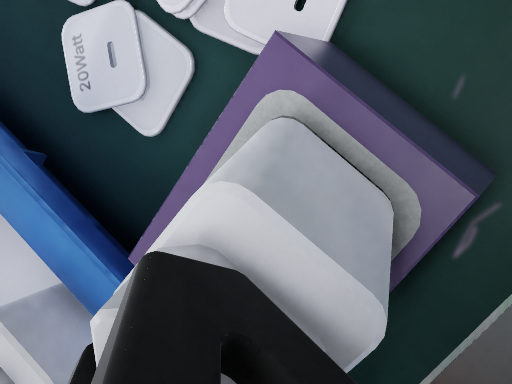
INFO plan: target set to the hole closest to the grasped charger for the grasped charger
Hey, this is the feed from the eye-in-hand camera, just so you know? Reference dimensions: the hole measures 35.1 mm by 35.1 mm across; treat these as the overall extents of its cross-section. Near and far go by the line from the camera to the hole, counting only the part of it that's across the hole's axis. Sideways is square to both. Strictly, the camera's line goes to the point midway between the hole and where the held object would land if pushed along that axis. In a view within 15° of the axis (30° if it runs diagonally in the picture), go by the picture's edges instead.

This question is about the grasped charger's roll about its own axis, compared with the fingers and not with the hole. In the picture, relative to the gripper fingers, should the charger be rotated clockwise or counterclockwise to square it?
It should be rotated counterclockwise.
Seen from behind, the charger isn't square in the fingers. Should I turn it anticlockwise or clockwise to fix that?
anticlockwise
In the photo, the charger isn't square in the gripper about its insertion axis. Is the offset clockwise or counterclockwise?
Clockwise
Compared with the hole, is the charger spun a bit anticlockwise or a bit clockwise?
clockwise
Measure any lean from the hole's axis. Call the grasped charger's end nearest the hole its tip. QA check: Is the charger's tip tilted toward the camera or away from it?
The tip is tilted 7° away from the camera.
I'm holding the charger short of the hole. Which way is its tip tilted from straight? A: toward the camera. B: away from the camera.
B
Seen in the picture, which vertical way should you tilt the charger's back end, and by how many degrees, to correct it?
Up, 14°
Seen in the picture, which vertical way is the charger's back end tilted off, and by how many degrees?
Down, 14°
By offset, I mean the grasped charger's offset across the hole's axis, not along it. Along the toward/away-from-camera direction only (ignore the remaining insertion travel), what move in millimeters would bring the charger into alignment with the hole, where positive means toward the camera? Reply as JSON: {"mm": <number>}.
{"mm": -2.3}
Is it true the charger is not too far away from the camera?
Yes
